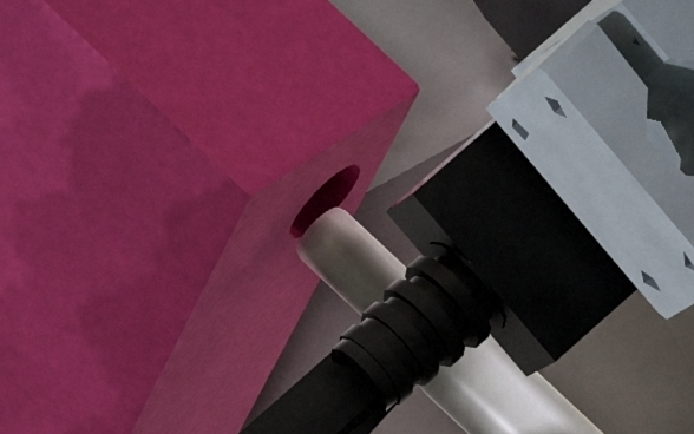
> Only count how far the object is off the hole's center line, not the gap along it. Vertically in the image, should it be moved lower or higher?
Higher
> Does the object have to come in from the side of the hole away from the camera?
No
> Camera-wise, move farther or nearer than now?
Farther
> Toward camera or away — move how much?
4 mm away from the camera.
